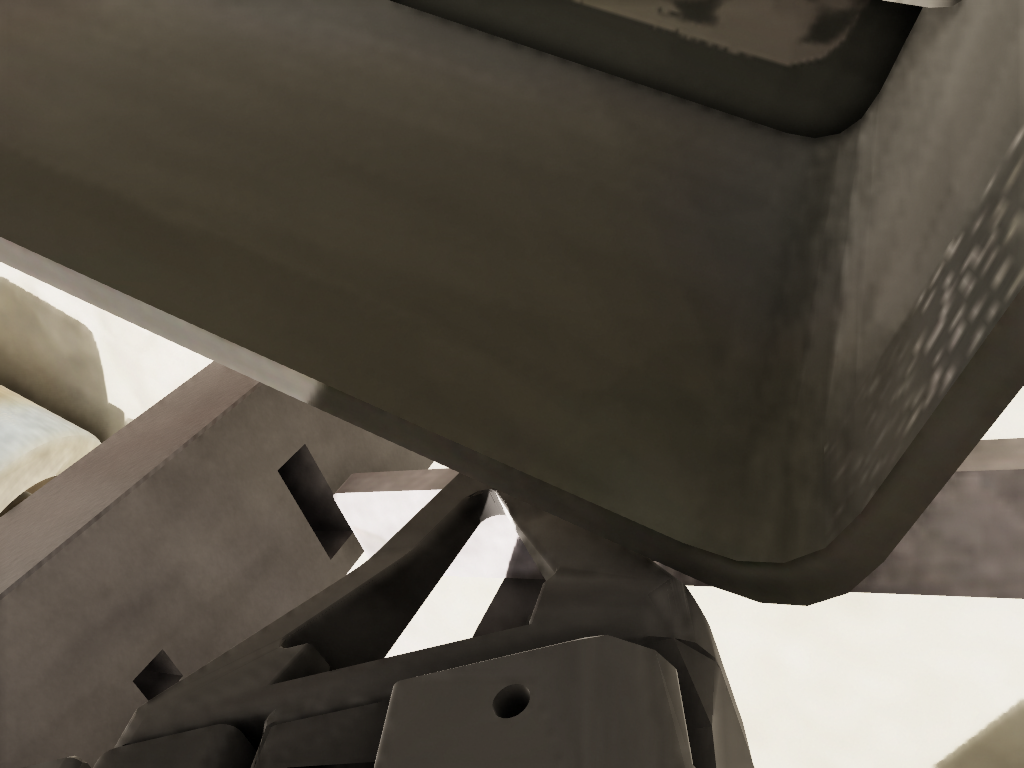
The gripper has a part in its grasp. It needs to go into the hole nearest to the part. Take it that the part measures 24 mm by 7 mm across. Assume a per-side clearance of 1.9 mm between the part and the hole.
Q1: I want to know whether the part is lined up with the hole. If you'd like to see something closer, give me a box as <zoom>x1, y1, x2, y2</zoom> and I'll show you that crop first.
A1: <zoom>140, 340, 550, 750</zoom>
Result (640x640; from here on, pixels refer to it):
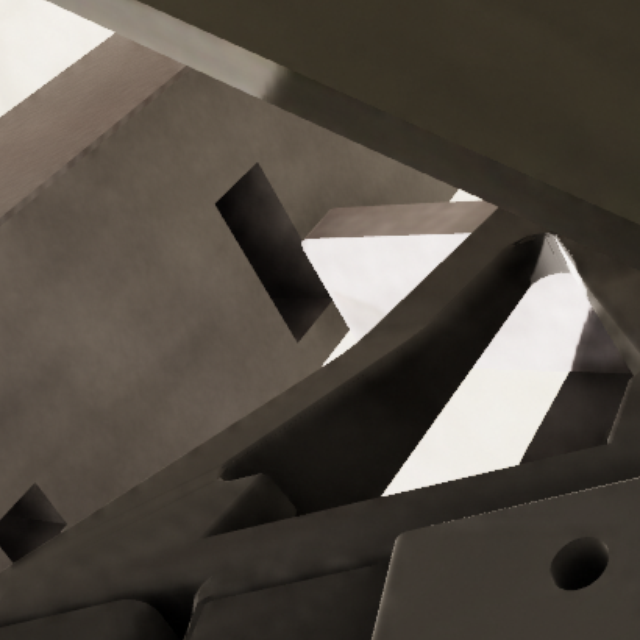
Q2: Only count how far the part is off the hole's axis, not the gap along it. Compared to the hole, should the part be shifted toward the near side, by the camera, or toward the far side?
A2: Toward the far side, 3 mm.
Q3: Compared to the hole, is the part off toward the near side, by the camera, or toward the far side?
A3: Toward the near side, 3 mm.
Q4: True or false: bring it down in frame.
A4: False
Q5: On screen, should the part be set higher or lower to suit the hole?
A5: higher
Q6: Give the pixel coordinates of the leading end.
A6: (348, 287)
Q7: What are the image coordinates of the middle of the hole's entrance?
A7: (277, 253)
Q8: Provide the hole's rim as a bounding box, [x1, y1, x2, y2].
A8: [214, 161, 334, 343]
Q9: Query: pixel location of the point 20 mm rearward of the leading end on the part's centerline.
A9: (455, 286)
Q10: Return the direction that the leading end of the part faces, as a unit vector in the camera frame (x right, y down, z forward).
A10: [-0.85, 0.10, 0.52]
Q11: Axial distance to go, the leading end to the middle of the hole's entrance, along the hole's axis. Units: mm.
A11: 17 mm
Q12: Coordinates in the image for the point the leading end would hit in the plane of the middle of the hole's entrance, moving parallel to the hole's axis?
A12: (264, 288)
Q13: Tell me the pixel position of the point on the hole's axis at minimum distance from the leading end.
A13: (360, 250)
